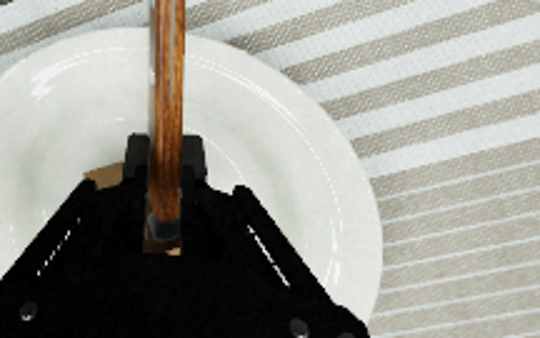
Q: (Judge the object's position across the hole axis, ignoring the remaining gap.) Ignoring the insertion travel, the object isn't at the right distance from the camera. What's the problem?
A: It's too far from the camera.
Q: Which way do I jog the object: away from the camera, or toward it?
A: toward
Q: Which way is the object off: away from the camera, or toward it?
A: away
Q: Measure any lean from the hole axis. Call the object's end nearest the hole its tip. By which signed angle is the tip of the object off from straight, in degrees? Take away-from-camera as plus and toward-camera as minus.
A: +18°
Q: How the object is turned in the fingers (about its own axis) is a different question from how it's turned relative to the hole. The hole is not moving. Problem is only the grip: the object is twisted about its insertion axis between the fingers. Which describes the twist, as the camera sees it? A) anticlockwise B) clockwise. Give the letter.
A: A
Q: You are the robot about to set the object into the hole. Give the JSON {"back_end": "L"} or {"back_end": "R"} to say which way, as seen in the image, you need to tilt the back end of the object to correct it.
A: {"back_end": "L"}
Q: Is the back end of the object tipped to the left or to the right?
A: right
